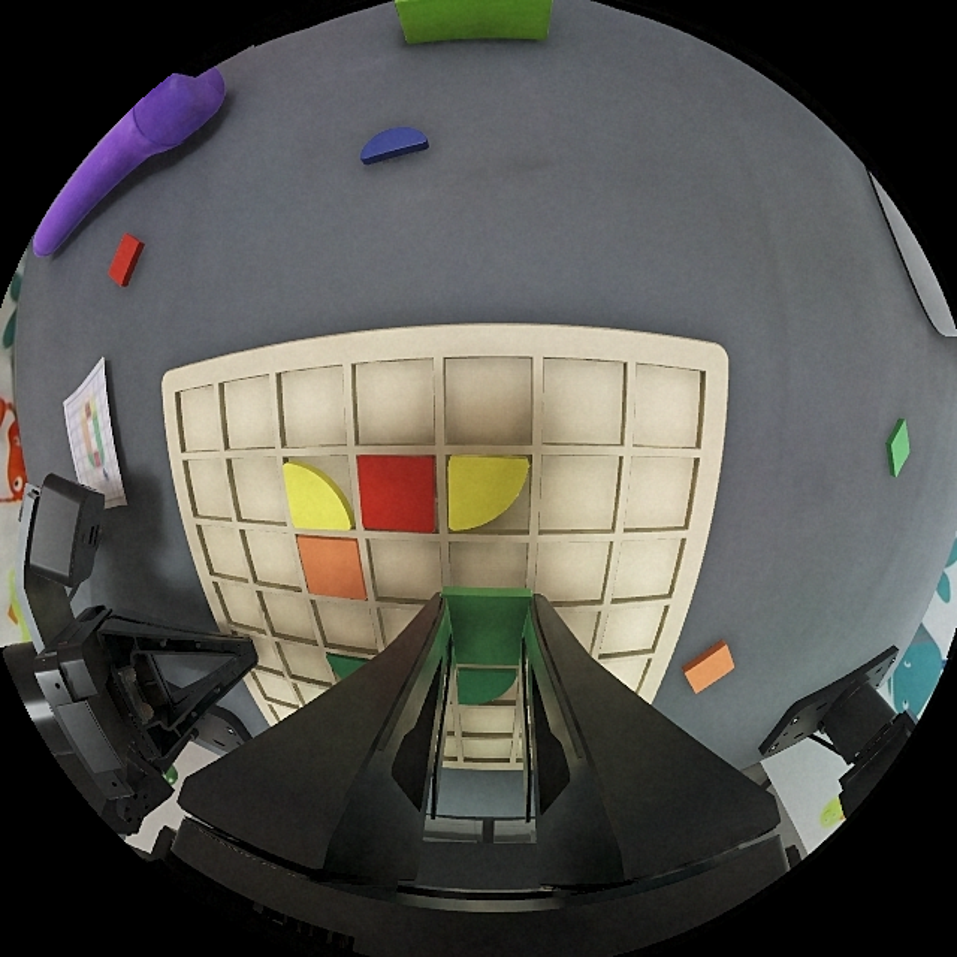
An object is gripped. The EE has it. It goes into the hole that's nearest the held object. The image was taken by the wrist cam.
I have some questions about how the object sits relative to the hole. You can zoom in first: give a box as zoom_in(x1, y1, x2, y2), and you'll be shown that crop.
zoom_in(420, 500, 590, 670)
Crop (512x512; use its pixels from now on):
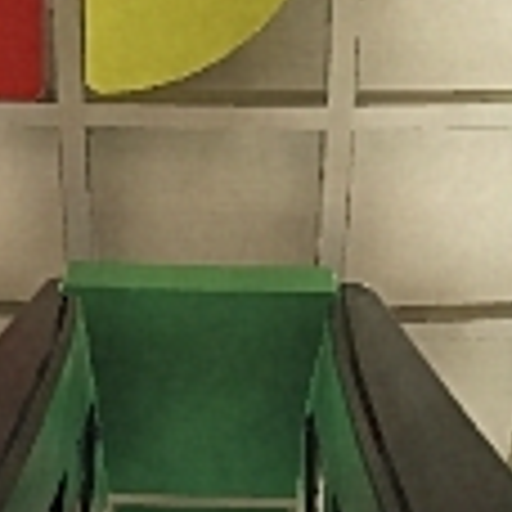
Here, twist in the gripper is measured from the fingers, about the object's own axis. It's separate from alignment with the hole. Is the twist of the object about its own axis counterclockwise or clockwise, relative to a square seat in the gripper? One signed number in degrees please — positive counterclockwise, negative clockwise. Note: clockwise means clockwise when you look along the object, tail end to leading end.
-1
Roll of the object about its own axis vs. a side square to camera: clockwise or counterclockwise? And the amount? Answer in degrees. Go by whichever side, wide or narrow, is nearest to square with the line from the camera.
0 degrees
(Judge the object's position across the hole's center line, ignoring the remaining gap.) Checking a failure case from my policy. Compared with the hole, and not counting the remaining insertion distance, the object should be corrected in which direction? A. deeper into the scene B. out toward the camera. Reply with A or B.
B
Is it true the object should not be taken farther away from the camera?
Yes
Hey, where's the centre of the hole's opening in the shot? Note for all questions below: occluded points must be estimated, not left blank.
(205, 232)
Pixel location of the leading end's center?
(197, 372)
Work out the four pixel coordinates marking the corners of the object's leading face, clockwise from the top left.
(65, 257), (336, 264), (316, 469), (73, 462)
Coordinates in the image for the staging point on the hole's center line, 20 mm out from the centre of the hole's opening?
(200, 335)
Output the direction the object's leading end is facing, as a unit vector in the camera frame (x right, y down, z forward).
[0.04, -0.20, 0.98]
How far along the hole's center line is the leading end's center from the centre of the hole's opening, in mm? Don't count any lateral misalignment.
23 mm
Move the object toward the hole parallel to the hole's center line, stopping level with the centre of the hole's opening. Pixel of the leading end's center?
(203, 249)
